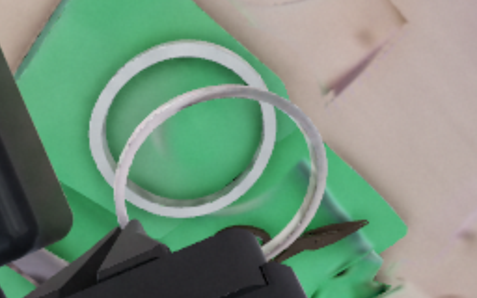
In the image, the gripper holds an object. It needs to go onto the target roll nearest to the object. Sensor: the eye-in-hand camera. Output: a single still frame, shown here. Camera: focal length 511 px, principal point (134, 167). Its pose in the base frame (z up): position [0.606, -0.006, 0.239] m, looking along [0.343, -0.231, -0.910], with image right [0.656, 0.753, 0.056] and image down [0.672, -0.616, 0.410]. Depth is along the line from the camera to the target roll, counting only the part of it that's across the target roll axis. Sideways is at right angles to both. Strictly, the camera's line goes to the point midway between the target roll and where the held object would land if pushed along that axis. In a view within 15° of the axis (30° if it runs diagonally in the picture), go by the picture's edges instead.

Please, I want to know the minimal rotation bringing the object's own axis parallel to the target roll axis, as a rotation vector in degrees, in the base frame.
[-1, 0, 0]
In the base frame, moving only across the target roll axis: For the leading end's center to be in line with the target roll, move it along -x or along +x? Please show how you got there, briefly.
Move right ≈ -4.8 mm, along [0.29, 0.96, 0.00]
Move to the far side ≈ -9.6 mm, along [0.96, -0.29, 0.00]
x: -4.8 × 0.29 + -9.6 × 0.96 = -10.6 mm
Final answer: -x
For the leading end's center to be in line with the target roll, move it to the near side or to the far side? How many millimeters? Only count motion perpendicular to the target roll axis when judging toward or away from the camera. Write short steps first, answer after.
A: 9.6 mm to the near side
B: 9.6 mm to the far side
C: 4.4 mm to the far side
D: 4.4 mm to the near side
Leading end at (217, 187), target roll at (183, 137)
Gap along the axis ≈ 39.0 mm
Pushed straight on, it lands at (200, 150)
Its miss has a component of 18.8 px to the far side
Scale that way ≈ 1.96 px/mm
Offset = 18.8 / 1.96 = 9.6 mm
Final answer: A
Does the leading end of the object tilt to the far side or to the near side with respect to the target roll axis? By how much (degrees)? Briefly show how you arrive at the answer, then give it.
If it were straight, the object would be seen about 29° from end-on
It's seen about 30° from end-on
Its tail end leans 30 - 29 = 1° to the far side, so its leading end points to the near side
Final answer: 1° to the near side
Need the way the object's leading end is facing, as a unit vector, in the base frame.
[-0.01, 0.01, -1.00]
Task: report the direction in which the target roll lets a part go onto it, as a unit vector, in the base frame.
[0.00, 0.00, -1.00]
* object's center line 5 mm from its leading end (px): (219, 193)
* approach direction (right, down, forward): [-0.06, -0.41, 0.91]
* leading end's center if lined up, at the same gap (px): (197, 172)
